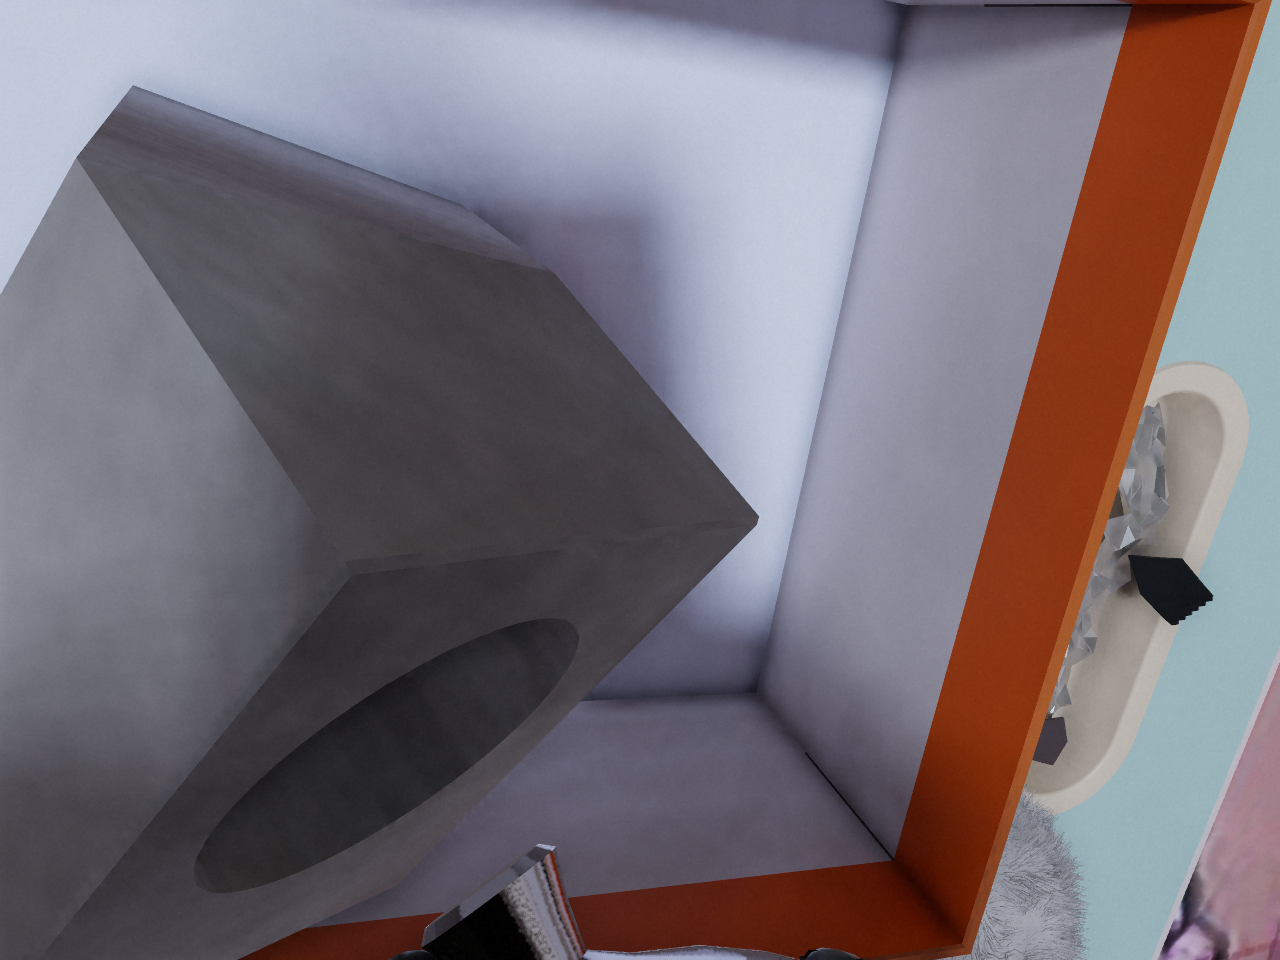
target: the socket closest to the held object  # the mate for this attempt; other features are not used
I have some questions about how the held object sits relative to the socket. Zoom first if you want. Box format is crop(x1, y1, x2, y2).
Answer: crop(20, 230, 750, 960)
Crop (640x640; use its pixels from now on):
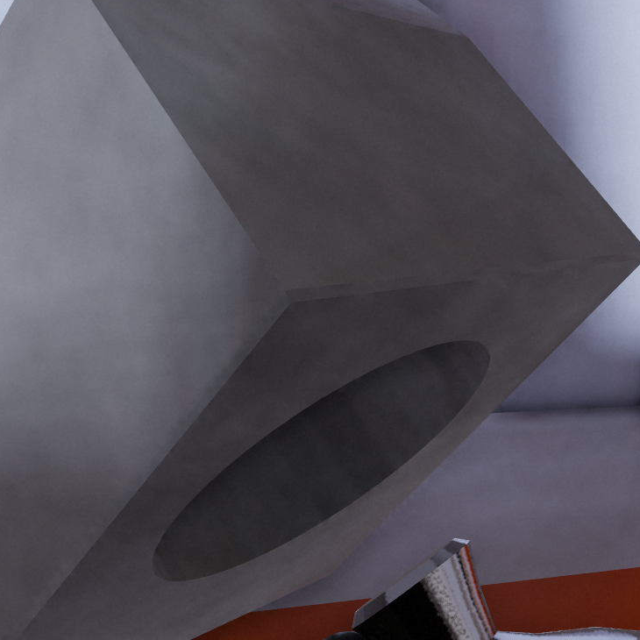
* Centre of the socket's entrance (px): (335, 461)
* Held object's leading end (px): (405, 574)
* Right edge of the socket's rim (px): (490, 356)
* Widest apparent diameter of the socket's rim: 402 px
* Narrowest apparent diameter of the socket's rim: 104 px
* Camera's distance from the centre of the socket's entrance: 10.0 cm
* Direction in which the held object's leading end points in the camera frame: [-0.58, -0.80, 0.18]

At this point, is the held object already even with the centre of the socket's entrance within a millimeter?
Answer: No
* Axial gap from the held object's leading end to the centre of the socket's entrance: 12 mm
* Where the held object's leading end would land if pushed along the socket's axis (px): (337, 467)

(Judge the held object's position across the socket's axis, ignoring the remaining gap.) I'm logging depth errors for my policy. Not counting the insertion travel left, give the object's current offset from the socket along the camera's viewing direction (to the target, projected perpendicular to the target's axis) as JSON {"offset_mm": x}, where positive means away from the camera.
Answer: {"offset_mm": 2}

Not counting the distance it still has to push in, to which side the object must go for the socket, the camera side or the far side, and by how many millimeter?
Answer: To the camera side, 2 mm.

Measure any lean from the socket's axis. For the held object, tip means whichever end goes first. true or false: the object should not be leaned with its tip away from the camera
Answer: false

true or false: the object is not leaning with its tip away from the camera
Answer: true
